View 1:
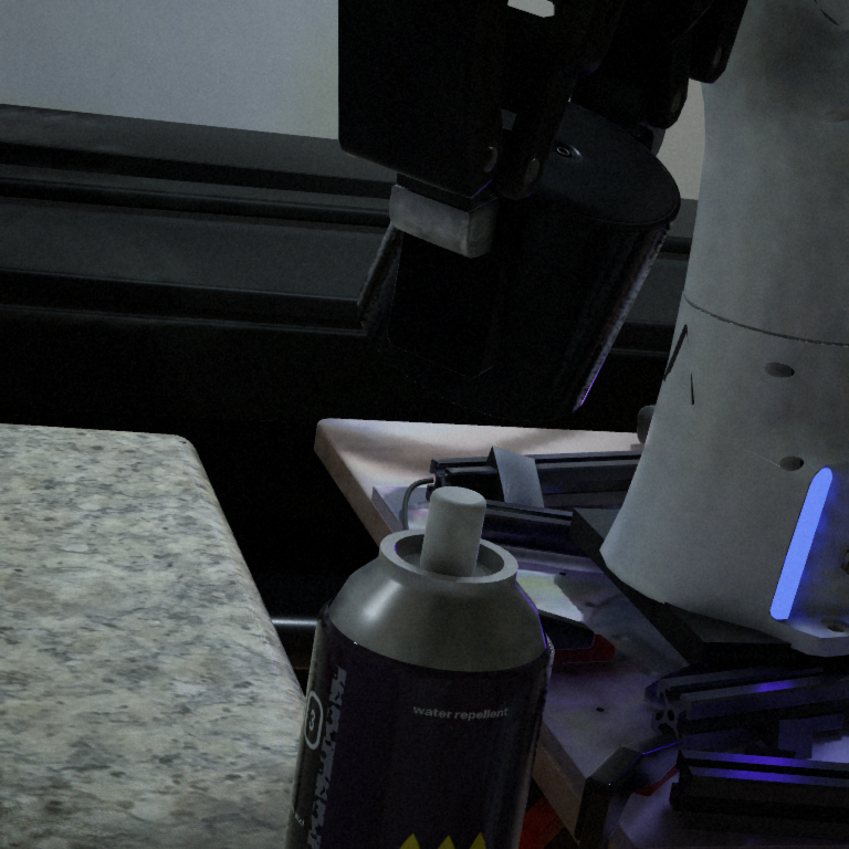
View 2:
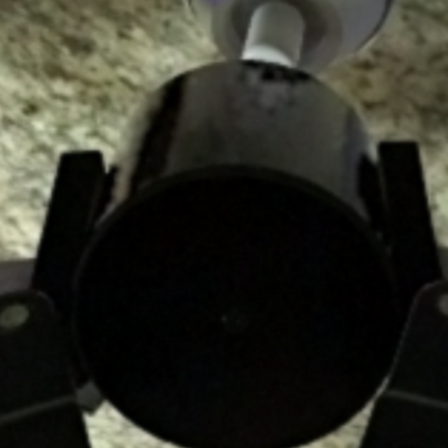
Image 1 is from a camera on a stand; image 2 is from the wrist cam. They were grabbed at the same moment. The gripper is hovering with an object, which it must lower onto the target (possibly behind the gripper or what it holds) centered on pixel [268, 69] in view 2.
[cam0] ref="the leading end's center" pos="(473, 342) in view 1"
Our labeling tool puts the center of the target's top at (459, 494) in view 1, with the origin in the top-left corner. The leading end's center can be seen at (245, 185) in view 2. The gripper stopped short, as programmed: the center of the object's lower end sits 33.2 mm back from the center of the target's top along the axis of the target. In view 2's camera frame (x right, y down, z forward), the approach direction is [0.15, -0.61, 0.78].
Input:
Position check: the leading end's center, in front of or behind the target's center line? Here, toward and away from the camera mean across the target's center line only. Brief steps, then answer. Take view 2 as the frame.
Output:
View 2: leading end at (245, 185), target at (268, 69)
View 1: leading end at (473, 342), target at (459, 494)
Let g be the gap along the axis, d the offset away from view 2's camera, and s the offset to the right in view 2
s ≈ 0.5 mm
In view 2 it looks 23.0 mm out along the axis: 0.64 g + 0.77 d = 23.0
In view 1 it looks 31.7 mm out along the axis: 0.95 g + 0.2 d - 0.26 s = 31.7
Solving: g = 33.0 mm, d = 2.5 mm
So: behind
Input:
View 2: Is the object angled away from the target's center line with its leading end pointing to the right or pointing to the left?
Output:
left
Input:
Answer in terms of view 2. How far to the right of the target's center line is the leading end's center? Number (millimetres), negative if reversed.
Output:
0.5
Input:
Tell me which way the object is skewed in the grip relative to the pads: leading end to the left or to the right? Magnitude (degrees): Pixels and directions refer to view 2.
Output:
right, 1°
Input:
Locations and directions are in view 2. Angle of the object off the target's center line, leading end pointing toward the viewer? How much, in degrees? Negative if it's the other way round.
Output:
-20
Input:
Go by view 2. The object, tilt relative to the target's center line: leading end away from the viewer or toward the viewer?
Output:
away
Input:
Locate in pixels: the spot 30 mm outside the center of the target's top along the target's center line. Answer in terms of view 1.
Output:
(482, 360)
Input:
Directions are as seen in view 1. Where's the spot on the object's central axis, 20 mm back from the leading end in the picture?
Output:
(510, 264)
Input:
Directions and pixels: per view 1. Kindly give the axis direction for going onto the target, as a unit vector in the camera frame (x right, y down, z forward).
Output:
[-0.15, 0.94, 0.30]
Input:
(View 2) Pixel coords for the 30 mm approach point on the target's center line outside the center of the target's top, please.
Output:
(247, 164)
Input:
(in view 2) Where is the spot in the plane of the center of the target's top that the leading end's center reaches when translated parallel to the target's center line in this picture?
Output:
(268, 78)
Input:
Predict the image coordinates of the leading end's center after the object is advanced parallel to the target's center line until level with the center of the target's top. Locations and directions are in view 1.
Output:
(449, 490)
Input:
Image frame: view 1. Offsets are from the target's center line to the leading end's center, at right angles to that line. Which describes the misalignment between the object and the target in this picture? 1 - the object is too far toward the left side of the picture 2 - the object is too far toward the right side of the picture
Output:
1
